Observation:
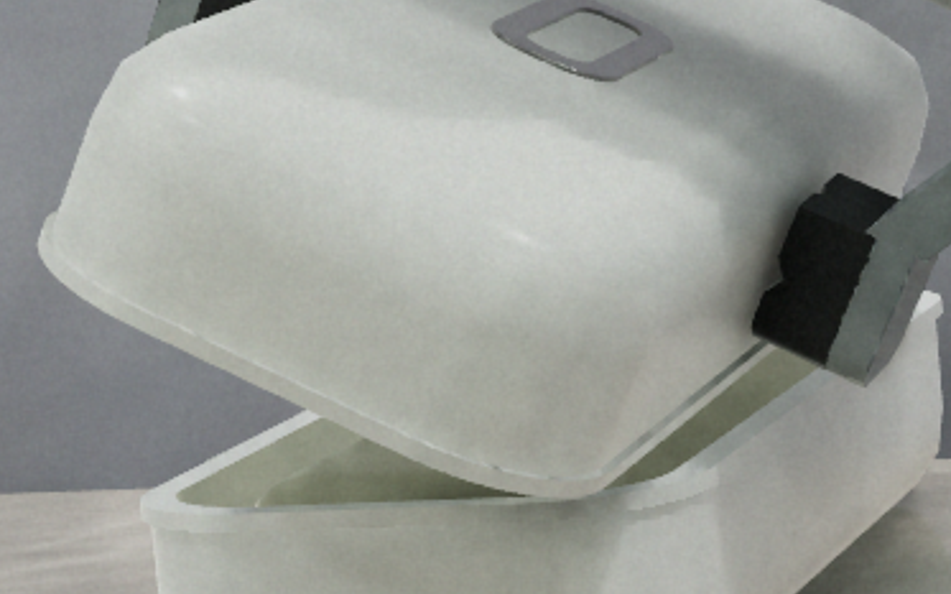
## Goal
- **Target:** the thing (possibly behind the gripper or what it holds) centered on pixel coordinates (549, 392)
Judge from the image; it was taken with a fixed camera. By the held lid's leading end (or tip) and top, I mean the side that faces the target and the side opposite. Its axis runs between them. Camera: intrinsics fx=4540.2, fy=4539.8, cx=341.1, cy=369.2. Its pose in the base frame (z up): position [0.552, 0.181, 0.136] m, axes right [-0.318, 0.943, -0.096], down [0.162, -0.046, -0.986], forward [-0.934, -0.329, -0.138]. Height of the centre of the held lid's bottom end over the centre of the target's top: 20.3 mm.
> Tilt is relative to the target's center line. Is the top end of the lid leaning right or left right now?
Right

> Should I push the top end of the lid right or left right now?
Left

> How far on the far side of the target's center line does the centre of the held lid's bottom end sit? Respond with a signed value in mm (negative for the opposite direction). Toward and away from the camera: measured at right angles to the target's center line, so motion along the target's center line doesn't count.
-17.0

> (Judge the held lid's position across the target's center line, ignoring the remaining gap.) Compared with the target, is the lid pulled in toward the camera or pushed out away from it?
Pulled in

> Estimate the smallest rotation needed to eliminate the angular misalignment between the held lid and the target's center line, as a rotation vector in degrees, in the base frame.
[28, -3, 0]

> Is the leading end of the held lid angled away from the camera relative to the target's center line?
yes

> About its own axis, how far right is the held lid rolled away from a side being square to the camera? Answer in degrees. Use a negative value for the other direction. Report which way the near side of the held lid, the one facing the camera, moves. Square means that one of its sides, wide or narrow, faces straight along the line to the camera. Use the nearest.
-12.7

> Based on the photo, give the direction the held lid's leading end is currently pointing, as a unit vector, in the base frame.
[-0.05, -0.46, -0.88]

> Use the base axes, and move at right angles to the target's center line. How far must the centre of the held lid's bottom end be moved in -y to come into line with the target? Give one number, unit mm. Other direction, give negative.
+1.3

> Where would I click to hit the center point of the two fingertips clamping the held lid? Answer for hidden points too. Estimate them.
(511, 216)

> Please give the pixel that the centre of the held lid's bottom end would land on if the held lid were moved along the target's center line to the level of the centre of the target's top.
(518, 416)

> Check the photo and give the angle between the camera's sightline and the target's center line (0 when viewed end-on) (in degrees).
81.5°

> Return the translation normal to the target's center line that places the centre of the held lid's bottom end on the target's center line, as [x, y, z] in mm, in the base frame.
[-17.4, -1.3, 0.0]

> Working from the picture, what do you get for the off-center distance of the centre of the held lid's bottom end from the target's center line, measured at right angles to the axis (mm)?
17.5 mm

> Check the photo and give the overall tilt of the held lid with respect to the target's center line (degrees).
27.8°
